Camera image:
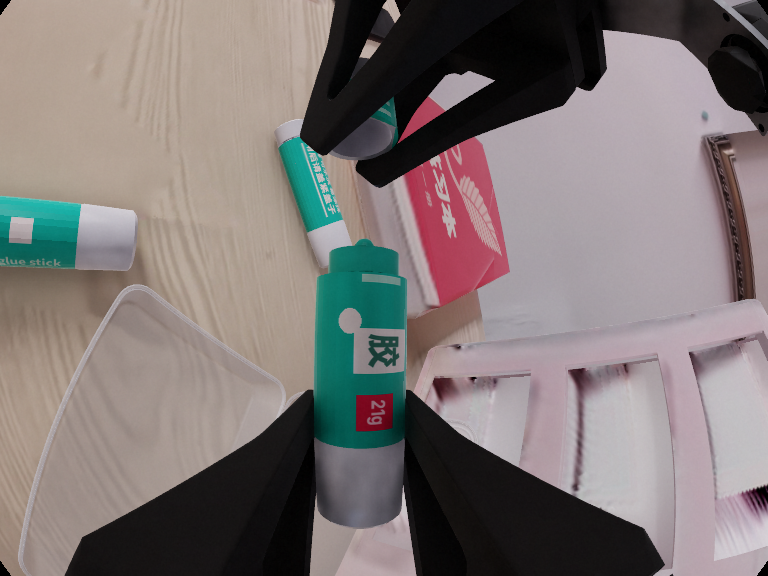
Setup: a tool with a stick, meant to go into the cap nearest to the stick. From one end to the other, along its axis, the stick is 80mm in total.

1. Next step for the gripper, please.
Tilt the stick's rear end 4.9° right and 2.6° closer to the camera, pivoting on its leading end. Shift the stick 2.4 mm closer to the camera. Then slide it straight in.
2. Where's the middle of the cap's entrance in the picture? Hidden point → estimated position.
(358, 139)
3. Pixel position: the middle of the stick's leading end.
(364, 238)
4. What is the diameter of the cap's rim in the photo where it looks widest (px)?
66 px
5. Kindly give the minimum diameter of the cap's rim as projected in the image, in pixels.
39 px
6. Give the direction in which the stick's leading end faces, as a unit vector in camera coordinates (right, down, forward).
[0.01, -0.99, 0.15]
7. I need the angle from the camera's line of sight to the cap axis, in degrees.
52.3°
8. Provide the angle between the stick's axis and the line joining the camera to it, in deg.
72.6°
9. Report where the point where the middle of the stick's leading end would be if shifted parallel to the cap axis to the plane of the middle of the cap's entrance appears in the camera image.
(359, 143)
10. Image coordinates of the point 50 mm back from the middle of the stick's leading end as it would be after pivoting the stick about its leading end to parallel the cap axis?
(377, 418)
